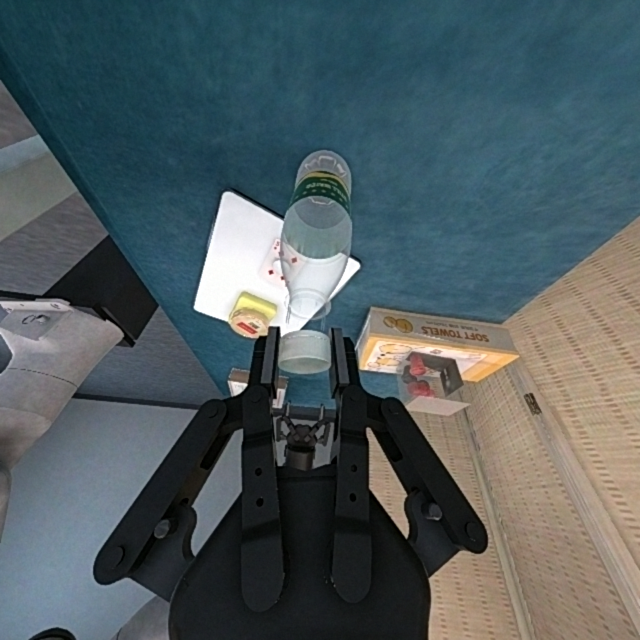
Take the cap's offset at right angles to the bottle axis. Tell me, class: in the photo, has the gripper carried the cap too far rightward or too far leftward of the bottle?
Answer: It has carried it too far rightward.
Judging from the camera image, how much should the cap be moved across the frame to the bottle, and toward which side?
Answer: 1 mm toward the left
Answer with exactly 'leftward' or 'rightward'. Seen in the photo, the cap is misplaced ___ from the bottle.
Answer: rightward
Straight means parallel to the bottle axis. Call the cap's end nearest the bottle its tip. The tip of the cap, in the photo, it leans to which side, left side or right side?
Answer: left
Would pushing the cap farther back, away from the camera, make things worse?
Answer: Yes
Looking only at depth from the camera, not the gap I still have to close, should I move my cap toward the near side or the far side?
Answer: Toward the near side.
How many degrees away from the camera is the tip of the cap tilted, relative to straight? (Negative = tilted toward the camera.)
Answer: -7.7°
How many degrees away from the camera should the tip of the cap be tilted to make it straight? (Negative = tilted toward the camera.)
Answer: 7.7°
